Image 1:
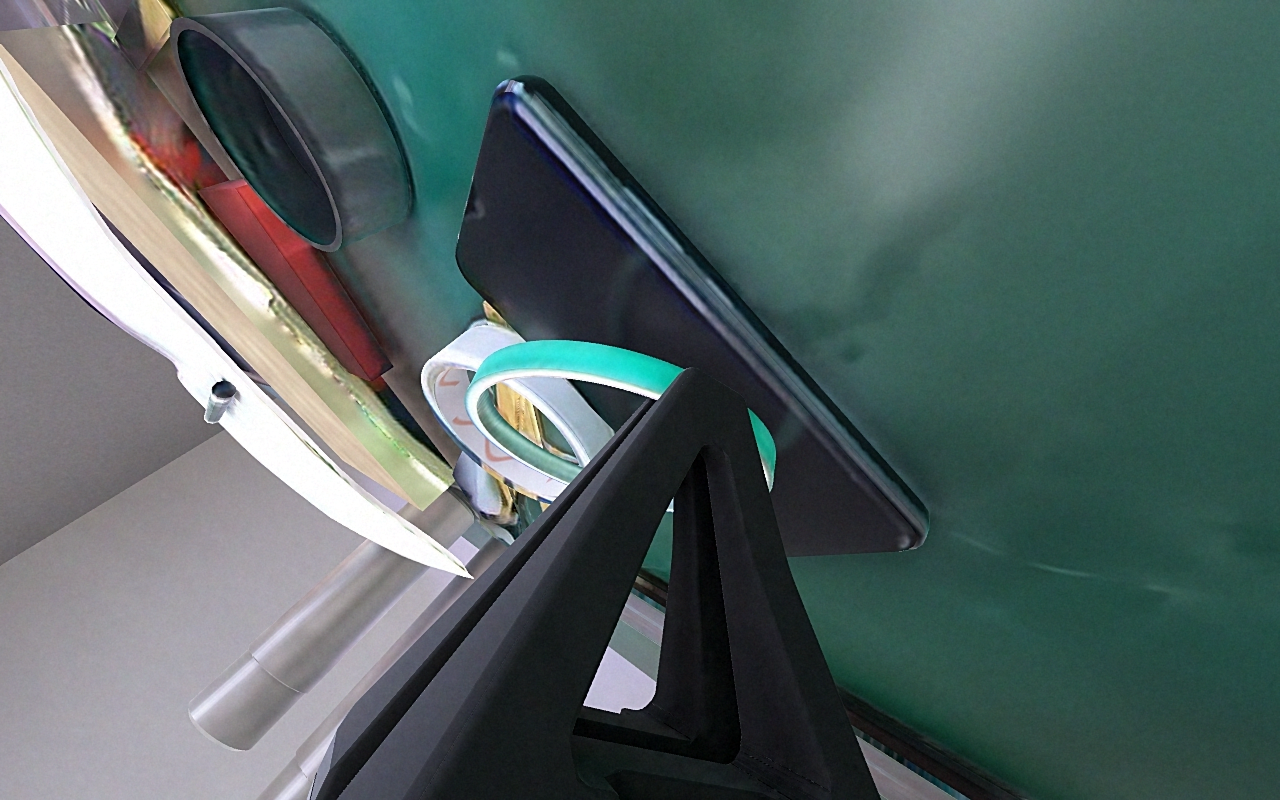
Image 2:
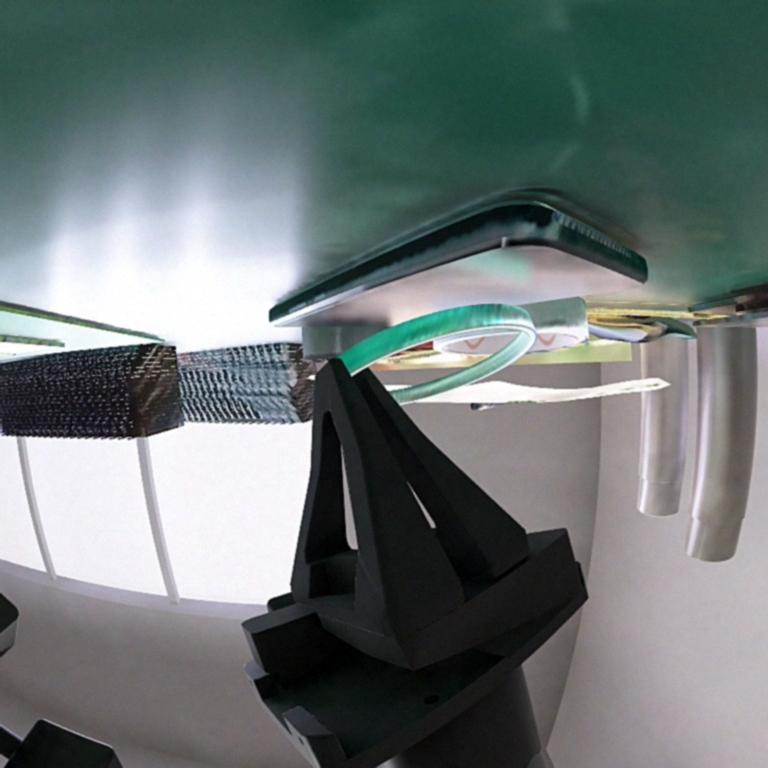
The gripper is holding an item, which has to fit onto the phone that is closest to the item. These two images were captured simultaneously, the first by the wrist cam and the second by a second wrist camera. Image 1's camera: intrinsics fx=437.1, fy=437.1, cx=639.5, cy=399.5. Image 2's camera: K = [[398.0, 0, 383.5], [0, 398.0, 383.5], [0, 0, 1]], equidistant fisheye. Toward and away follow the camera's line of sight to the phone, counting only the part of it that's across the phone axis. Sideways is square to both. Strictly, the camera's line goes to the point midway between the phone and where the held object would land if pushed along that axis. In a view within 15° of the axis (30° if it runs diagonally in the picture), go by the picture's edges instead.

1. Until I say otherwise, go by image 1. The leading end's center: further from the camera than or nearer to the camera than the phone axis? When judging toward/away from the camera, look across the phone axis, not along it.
Further
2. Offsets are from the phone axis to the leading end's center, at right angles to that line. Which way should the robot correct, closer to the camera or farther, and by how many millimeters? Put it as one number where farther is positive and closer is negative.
-1 mm
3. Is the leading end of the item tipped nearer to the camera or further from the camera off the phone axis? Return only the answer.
Nearer
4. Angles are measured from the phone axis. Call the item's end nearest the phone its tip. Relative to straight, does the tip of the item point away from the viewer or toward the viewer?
toward
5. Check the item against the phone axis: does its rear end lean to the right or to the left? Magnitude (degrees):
Right, 21.3°
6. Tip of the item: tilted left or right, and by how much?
Left by 21.3°
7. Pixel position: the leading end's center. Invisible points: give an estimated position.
[621, 435]
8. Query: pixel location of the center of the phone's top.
[656, 387]
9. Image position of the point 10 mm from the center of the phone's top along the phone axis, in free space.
[638, 408]
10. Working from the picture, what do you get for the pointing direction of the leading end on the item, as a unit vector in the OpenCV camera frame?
[0.25, -0.84, 0.48]
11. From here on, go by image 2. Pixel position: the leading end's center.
[428, 357]
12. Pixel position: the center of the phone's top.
[421, 305]
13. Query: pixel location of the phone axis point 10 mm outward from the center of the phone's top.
[422, 331]
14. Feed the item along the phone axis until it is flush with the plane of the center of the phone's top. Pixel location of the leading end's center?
[425, 305]
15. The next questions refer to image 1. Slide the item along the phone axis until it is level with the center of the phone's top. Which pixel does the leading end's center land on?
[658, 391]
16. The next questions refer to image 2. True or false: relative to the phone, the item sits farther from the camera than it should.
False
